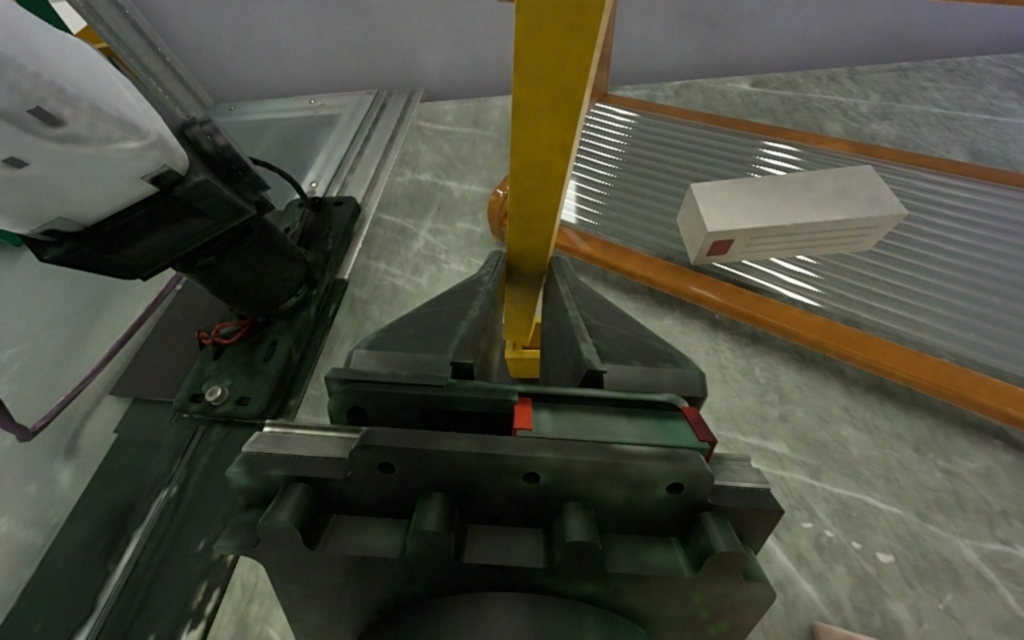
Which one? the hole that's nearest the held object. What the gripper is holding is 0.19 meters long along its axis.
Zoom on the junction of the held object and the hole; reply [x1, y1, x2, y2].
[460, 250, 570, 360]
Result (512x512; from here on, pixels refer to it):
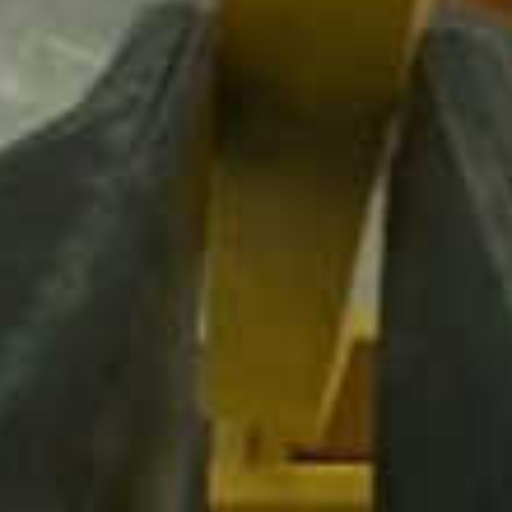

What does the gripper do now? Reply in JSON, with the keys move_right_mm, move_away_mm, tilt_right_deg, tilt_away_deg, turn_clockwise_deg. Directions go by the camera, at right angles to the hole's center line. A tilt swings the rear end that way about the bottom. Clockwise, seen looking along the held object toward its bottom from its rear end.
{"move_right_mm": 5.3, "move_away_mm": -1.3, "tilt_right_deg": -8, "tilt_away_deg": 8, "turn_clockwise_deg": -15}

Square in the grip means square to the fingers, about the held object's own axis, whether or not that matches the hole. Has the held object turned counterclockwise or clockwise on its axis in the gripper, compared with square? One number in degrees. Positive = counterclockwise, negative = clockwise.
-14

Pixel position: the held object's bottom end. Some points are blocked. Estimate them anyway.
(275, 386)

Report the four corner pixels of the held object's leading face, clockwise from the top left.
(239, 323), (343, 355), (311, 453), (205, 419)

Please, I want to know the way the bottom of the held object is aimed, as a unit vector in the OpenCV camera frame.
[-0.04, 0.41, 0.91]

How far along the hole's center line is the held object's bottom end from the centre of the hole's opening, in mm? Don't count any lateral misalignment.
3.7 mm

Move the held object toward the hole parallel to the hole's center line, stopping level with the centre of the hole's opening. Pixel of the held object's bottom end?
(278, 401)
